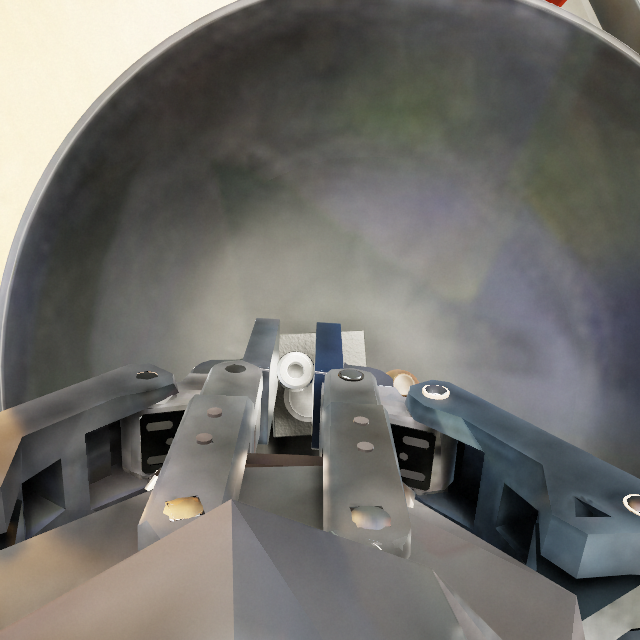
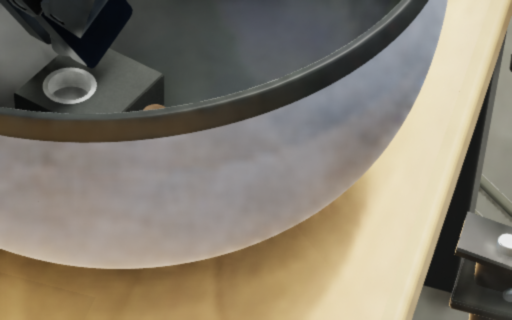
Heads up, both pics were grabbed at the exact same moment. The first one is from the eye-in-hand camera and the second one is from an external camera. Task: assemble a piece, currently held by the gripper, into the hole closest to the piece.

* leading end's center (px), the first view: (295, 373)
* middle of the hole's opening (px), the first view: (308, 396)
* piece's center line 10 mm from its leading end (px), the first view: (295, 370)
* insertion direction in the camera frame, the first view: [-0.11, 0.16, 0.98]
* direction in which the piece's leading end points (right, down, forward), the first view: [-0.04, 0.17, 0.99]
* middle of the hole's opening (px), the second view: (69, 85)
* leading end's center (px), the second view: (70, 45)
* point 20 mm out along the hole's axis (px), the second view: (67, 32)
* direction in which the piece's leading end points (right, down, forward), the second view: [0.02, 0.74, 0.67]
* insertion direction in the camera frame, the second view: [-0.04, 0.71, 0.70]
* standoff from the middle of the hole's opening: 8.5 mm
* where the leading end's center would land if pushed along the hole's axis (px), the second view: (72, 66)
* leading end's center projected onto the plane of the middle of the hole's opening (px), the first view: (293, 375)
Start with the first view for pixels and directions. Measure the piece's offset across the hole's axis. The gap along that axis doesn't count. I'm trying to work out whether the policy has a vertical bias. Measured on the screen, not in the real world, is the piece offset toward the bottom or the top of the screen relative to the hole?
Top
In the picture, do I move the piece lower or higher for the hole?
Move it lower in the picture.
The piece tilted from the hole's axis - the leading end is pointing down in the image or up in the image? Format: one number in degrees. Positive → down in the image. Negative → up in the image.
0
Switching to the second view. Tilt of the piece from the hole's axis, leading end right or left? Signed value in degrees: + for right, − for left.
3
